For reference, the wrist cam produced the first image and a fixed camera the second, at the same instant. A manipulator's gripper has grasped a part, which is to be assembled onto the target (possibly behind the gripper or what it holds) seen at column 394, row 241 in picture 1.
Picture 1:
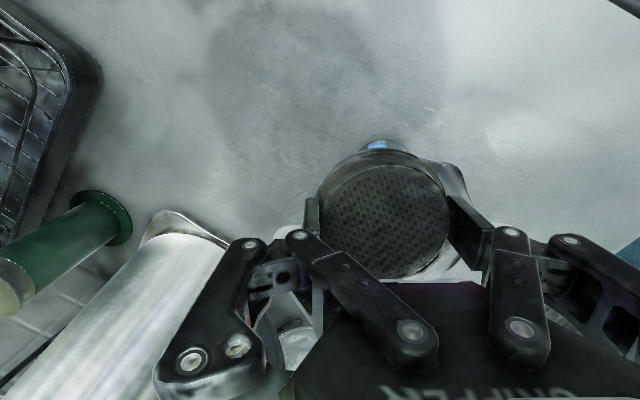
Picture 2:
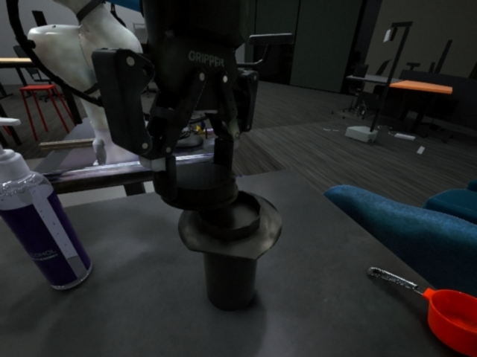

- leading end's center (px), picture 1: (377, 212)
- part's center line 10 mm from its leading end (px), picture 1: (381, 220)
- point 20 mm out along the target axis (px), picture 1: (397, 260)
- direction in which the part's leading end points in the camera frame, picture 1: [-0.02, -0.40, 0.92]
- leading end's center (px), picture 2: (200, 191)
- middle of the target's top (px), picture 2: (230, 206)
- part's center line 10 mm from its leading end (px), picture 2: (200, 182)
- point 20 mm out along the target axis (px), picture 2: (230, 190)
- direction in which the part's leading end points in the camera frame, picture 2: [-0.07, 0.92, 0.39]
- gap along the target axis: 13.7 mm
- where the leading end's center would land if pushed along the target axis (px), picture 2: (201, 202)
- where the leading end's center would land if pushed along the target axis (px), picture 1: (376, 201)
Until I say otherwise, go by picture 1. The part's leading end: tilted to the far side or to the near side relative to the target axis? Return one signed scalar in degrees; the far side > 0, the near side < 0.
1
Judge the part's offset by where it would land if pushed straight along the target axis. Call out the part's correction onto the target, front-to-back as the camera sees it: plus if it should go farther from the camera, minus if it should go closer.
+29.4 mm
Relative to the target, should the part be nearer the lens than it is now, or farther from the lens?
Farther
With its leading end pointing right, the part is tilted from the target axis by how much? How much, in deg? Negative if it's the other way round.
-8
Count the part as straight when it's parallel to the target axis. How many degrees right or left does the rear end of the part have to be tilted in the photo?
8° left.
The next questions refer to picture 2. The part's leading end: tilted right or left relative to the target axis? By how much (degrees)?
4 deg left
